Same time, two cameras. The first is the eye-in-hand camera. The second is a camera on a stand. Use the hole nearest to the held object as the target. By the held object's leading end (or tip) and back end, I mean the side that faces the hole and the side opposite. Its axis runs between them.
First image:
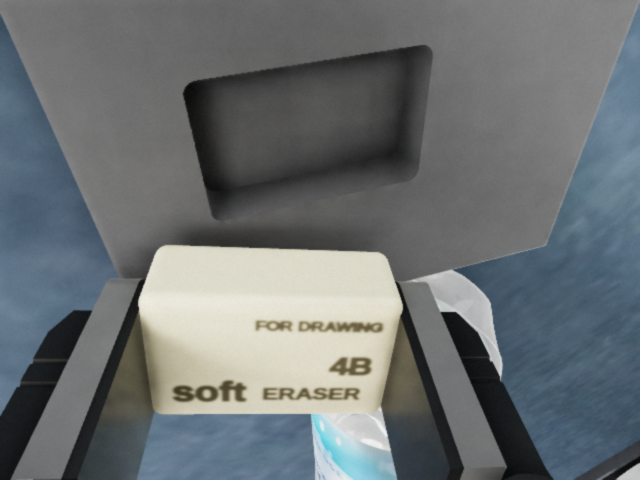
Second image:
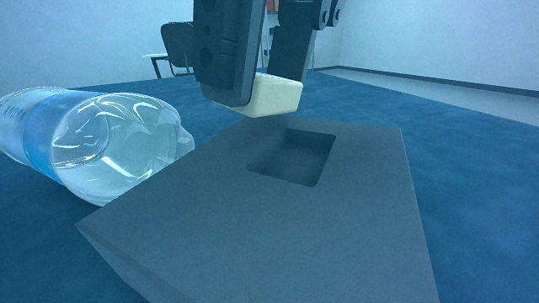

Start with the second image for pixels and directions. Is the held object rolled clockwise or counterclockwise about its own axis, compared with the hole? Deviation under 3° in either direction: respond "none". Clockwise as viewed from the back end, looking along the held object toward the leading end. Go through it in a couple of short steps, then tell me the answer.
Across its leading end, its midline runs from (239, 101) to (278, 115)
Matched to the hole, that would run from (237, 101) to (280, 115)
So it's rolled about 9° clockwise
=> Clockwise

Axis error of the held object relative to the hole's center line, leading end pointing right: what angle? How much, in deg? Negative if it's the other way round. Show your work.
Leading end at (257, 107)
10 mm back along its center line: (261, 87)
If it were straight, that would be at (256, 87)
The difference has a component of 5.2 px right
At about 2.05 px/mm, that's 5.2 / 2.05 = 2.5 mm
Its back end leans asin(2.5 / 10) = 14° that way, so its leading end points left
=> -14

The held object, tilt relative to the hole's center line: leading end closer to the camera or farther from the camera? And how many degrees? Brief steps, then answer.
Leading end at (257, 107)
10 mm back along its center line: (261, 87)
If it were straight, that would be at (256, 87)
The difference has a component of 0.5 px farther from the camera
At about 0.46 px/mm, that's 0.5 / 0.46 = 1.1 mm
Its back end leans asin(1.1 / 10) = 6° that way, so its leading end points closer to the camera
=> 6° closer

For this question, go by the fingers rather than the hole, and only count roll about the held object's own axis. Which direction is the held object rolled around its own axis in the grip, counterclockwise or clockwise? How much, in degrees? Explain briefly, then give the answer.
Across its leading end, its midline runs from (239, 101) to (278, 115)
Square in the fingers, that would run from (239, 101) to (279, 115)
So it's rolled about 1° clockwise
=> 1° clockwise

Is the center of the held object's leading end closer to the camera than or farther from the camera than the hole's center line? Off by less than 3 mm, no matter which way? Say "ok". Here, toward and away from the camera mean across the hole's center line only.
Farther

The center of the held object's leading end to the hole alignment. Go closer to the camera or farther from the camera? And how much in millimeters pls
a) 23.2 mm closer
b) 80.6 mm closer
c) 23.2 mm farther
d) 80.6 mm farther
a

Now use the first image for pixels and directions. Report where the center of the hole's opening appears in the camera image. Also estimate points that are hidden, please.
(317, 138)

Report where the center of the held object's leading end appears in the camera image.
(272, 302)

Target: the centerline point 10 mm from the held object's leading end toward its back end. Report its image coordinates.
(271, 339)

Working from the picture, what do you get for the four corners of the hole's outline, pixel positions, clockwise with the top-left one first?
(180, 83), (434, 42), (417, 179), (213, 223)

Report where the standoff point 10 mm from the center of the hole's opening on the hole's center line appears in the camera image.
(334, 169)

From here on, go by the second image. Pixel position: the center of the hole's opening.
(295, 150)

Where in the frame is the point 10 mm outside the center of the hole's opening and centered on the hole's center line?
(296, 129)

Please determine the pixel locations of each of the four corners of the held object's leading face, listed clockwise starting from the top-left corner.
(209, 102), (261, 100), (297, 112), (252, 119)

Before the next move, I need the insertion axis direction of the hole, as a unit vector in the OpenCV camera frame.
[0.06, 0.86, 0.51]

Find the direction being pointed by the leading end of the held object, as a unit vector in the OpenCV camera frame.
[-0.20, 0.89, 0.41]

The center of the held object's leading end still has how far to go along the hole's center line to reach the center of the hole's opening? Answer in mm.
12.4 mm

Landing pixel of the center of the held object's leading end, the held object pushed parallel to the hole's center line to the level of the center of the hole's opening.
(259, 130)

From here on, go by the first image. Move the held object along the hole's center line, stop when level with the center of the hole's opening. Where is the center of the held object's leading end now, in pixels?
(258, 258)

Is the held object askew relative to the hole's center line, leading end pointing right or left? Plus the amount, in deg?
9° right

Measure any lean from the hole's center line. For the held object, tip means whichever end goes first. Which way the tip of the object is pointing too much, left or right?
It points too much to the right.
